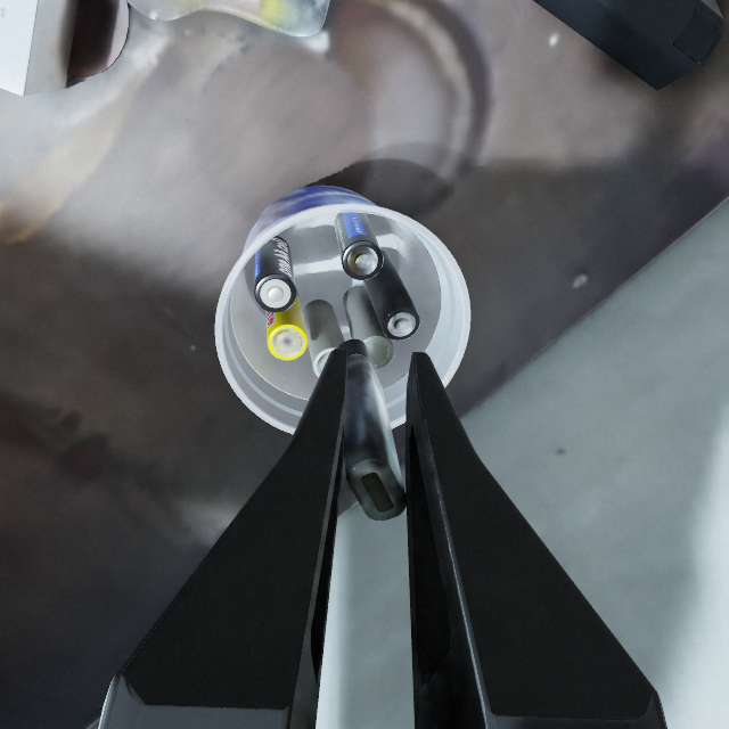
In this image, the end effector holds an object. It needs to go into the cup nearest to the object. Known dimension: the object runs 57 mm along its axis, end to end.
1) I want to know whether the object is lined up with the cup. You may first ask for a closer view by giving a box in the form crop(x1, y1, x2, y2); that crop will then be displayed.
crop(160, 90, 580, 510)
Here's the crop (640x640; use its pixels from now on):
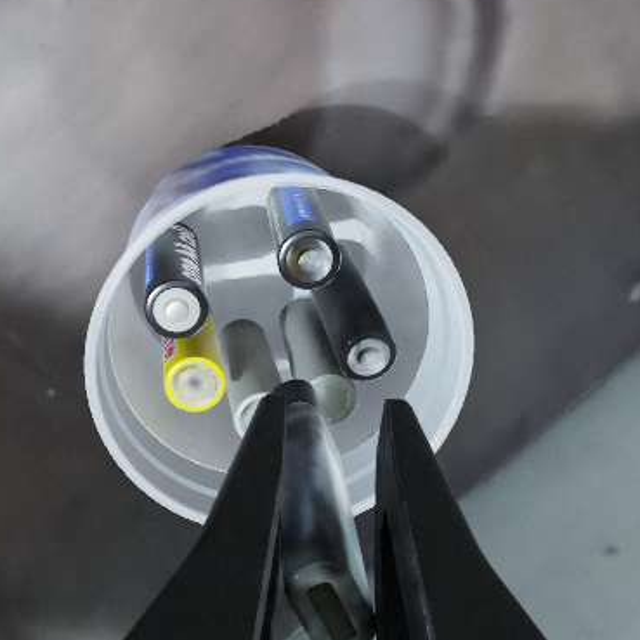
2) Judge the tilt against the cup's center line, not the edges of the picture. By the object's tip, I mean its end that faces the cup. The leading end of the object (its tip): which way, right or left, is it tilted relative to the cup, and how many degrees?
Right, 5.2°
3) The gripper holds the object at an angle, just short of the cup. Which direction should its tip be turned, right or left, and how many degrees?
Left, 5.2 degrees
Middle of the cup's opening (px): [286, 372]
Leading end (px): [301, 415]
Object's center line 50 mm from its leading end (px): [327, 580]
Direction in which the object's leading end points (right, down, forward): [-0.08, -0.48, 0.88]
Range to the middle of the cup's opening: 18.8 cm
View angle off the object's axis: 28.6 degrees
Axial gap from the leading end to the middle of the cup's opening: 17.7 mm
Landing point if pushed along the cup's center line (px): [287, 376]
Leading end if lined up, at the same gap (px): [299, 410]
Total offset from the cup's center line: 1.0 mm
